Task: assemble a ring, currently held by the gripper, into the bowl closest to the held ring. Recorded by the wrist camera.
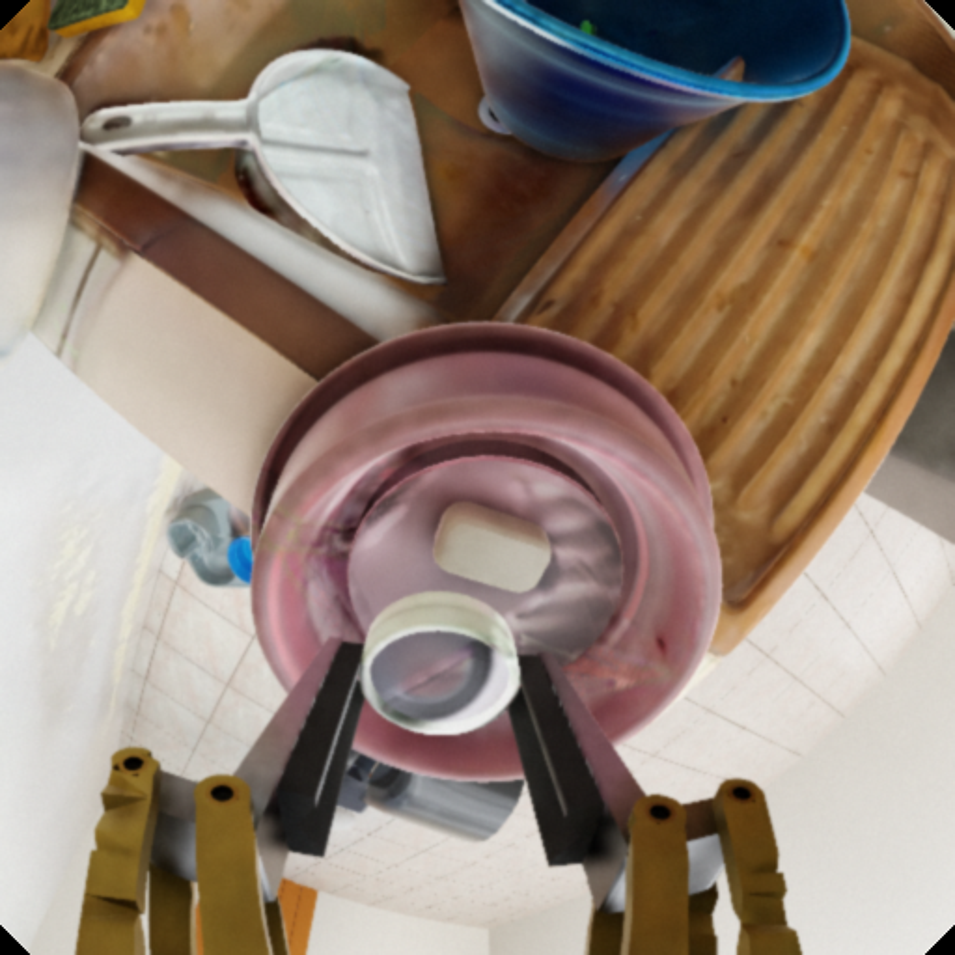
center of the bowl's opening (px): [491, 654]
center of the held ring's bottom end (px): [440, 651]
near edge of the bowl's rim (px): [497, 431]
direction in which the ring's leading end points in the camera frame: [-0.05, -0.30, 0.95]
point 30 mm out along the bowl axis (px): [496, 722]
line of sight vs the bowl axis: 41°
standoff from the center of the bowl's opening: 2 mm
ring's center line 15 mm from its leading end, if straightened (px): [438, 683]
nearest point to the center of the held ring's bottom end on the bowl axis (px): [491, 658]
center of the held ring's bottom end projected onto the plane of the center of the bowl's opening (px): [440, 648]
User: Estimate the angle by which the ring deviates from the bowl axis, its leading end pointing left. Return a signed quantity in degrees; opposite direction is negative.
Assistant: 1
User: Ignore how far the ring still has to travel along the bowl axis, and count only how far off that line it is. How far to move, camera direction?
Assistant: 3 mm away from the camera.
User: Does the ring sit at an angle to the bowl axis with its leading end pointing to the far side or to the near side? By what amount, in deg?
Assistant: far side, 1°
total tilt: 2°
